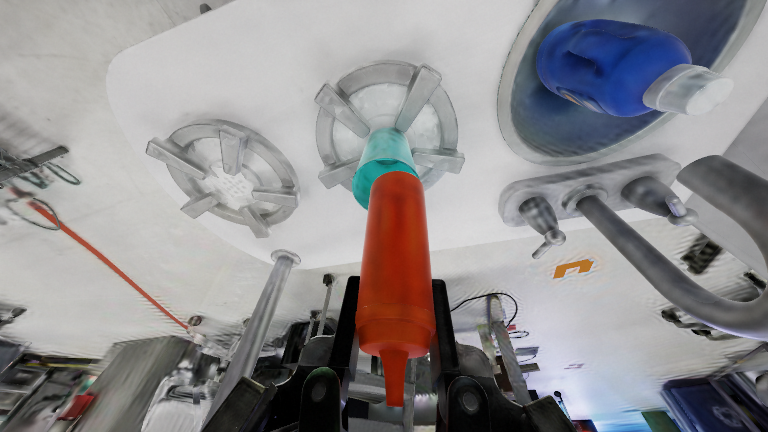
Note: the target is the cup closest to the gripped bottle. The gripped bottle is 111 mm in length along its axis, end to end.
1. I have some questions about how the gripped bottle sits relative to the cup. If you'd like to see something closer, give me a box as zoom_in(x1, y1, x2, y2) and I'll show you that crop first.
zoom_in(230, 22, 640, 432)
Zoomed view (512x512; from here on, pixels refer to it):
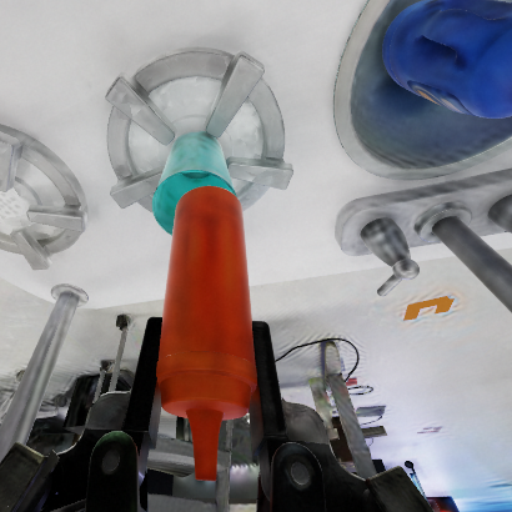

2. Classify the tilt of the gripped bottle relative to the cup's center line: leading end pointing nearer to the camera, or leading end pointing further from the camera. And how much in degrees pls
Nearer, 4 degrees

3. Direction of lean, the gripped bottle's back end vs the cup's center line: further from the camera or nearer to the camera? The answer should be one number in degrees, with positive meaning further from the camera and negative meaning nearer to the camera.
4

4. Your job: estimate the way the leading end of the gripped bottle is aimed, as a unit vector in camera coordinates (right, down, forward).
[0.05, -0.72, 0.69]

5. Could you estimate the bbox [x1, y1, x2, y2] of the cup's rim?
[154, 172, 235, 239]

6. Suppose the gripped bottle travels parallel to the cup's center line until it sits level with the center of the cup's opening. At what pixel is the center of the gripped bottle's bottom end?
[208, 205]

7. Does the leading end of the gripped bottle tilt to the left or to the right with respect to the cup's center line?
Right

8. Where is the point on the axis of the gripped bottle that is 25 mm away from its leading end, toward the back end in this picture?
[208, 246]

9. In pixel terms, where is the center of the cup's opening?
[195, 209]

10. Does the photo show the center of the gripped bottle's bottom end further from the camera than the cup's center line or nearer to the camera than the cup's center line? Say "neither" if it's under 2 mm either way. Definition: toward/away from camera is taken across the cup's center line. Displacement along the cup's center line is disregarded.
Nearer

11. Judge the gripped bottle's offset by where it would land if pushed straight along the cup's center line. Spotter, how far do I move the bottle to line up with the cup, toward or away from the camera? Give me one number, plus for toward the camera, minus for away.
-3 mm

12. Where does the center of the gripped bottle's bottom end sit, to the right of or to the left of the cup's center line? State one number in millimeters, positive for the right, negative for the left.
8

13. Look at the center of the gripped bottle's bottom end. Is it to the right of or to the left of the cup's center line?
Right

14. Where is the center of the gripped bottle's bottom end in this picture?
[208, 212]

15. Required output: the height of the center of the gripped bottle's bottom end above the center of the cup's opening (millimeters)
7 mm

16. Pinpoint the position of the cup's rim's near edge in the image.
[194, 172]
